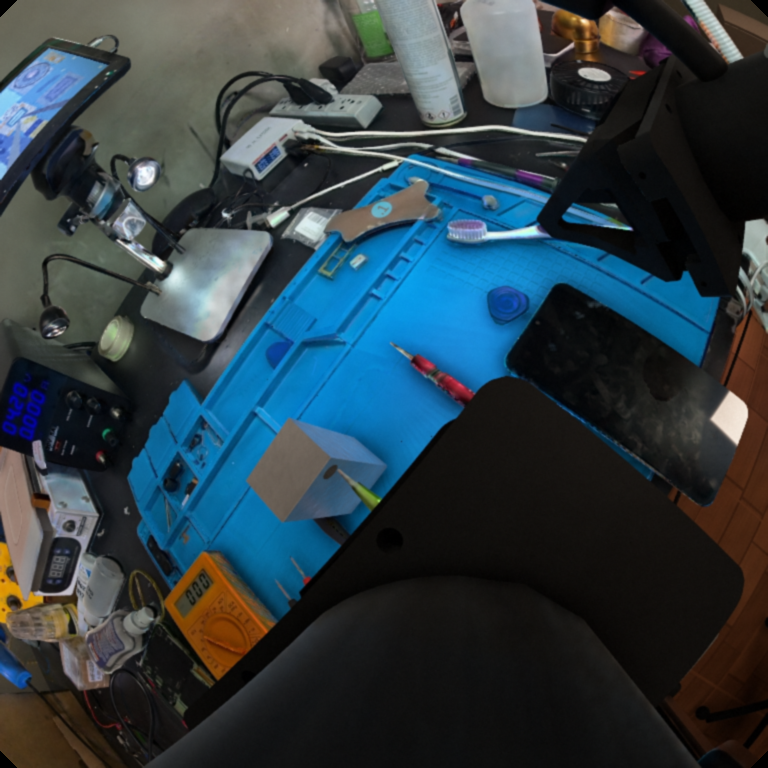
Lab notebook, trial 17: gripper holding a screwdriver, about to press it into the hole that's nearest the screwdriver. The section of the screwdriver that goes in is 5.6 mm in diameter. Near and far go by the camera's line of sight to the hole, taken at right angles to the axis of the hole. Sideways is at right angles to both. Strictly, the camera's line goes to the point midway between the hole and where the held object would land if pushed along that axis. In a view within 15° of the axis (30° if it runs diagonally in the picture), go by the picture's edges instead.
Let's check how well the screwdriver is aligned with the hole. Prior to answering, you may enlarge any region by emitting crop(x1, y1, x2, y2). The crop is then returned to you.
crop(300, 410, 400, 510)
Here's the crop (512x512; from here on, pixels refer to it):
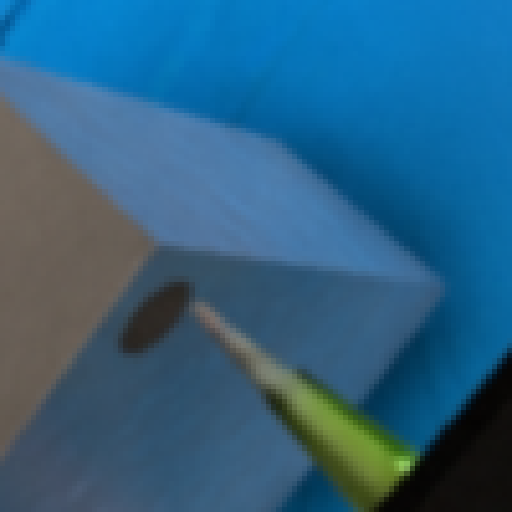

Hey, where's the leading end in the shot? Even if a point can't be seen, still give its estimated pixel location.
(194, 305)

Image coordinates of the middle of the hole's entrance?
(156, 318)

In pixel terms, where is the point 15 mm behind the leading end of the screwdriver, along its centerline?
(314, 417)

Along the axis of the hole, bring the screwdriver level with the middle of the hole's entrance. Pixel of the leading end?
(172, 284)
